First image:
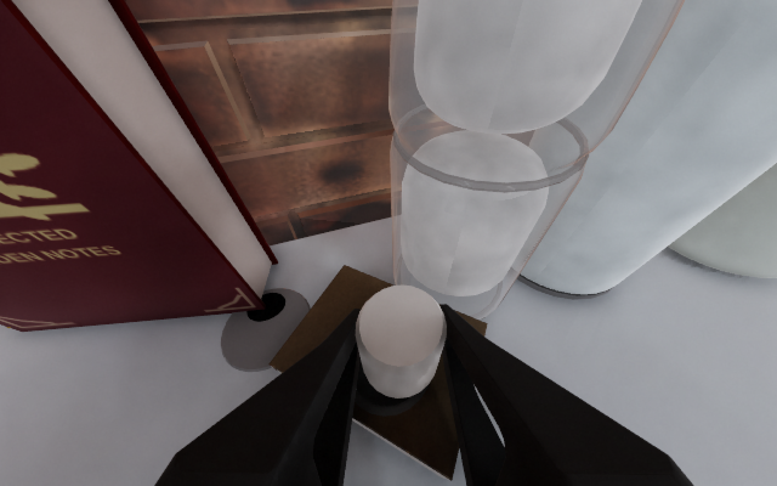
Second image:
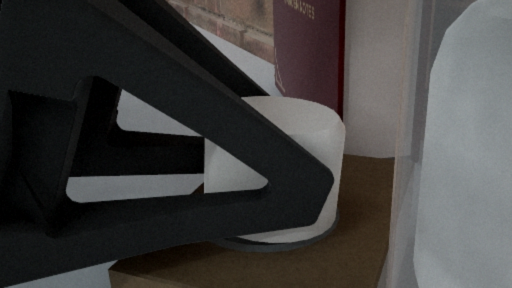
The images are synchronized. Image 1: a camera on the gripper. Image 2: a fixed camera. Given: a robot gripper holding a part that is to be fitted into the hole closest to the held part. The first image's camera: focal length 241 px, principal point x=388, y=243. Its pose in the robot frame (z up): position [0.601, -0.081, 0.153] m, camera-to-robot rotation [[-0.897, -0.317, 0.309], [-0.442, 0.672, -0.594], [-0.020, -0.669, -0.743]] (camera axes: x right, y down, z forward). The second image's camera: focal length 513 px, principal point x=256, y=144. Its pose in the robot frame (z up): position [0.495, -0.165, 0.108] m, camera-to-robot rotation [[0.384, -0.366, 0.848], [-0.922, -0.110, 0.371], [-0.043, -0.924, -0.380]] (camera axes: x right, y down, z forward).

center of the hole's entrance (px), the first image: x=388, y=358
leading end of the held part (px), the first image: x=400, y=352
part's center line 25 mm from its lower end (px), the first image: x=400, y=326
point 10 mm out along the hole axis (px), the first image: x=387, y=351
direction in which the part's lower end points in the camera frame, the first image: [0.02, 0.72, 0.69]
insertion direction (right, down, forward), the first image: [0.02, 0.67, 0.74]
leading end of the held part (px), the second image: x=269, y=208
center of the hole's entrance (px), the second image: x=263, y=211
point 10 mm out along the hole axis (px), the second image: x=261, y=181
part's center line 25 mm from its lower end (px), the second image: x=273, y=127
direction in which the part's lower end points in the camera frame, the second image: [-0.03, 0.93, 0.37]
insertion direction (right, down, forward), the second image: [0.04, 0.92, 0.38]
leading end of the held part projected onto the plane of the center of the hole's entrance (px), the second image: x=269, y=220
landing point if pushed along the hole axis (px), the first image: x=399, y=354

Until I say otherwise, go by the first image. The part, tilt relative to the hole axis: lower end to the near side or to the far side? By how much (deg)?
near side, 4.1°

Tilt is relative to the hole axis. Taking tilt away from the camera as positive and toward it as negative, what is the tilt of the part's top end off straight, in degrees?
+4.1°

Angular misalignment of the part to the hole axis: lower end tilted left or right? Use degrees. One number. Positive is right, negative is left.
0.3

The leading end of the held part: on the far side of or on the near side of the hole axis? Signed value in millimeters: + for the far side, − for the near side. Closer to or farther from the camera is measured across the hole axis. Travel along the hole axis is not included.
2

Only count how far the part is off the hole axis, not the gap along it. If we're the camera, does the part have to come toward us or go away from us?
toward us

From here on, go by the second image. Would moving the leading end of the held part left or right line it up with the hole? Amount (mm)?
left, 2 mm

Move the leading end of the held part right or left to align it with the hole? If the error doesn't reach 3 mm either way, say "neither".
neither
